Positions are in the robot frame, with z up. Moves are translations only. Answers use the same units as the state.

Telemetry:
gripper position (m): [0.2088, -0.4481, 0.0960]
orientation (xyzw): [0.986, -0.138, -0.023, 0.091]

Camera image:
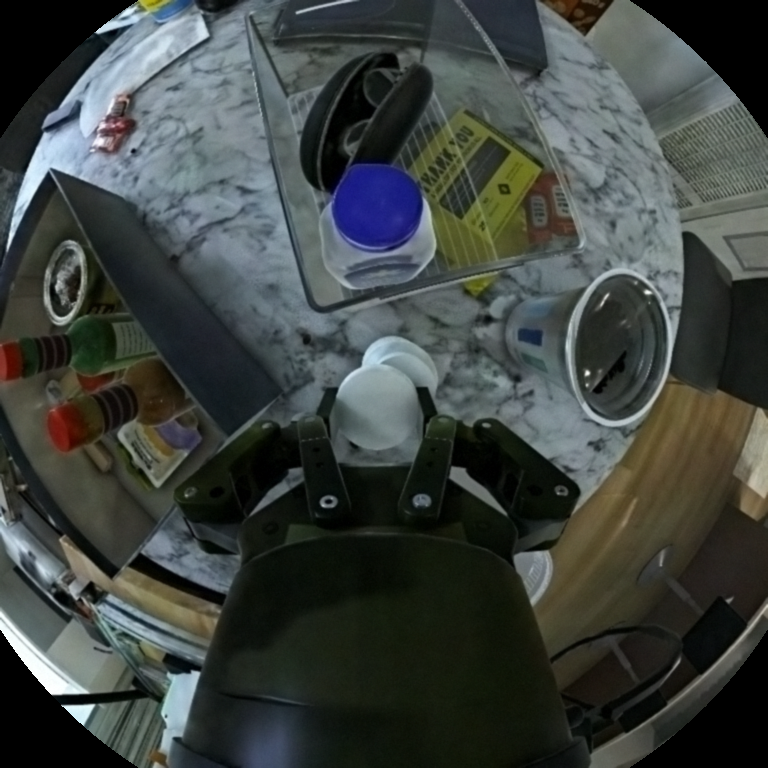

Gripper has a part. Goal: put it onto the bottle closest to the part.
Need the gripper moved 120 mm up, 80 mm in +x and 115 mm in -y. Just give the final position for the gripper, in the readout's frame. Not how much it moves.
[0.2888, -0.5631, 0.2160]
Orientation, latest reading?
[0.986, -0.138, -0.023, 0.091]
